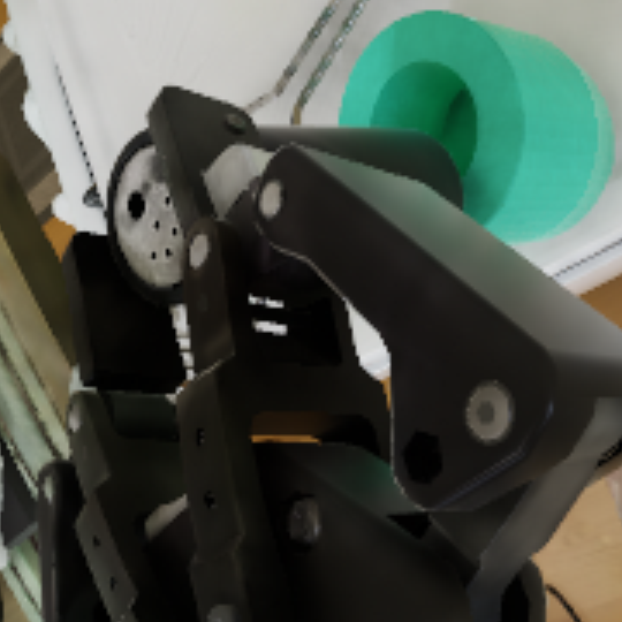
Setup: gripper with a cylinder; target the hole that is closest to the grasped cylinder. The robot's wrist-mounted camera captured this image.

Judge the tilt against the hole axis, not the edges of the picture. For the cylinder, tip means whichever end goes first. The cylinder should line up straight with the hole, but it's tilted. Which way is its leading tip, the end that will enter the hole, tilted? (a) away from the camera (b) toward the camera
a
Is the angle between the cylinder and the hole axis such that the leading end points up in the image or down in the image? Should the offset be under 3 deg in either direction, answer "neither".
neither
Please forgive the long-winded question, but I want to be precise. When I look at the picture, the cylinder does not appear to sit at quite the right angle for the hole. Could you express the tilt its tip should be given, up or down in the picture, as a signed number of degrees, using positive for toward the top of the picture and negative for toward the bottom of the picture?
-2°
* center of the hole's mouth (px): (421, 130)
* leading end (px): (405, 197)
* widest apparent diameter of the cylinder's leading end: 139 px
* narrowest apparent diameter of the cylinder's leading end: 115 px
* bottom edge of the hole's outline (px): (418, 201)
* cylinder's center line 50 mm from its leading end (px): (291, 206)
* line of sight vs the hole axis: 40 deg
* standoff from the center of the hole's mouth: 6.1 mm
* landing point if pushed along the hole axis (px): (419, 197)
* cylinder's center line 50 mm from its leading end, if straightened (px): (273, 199)
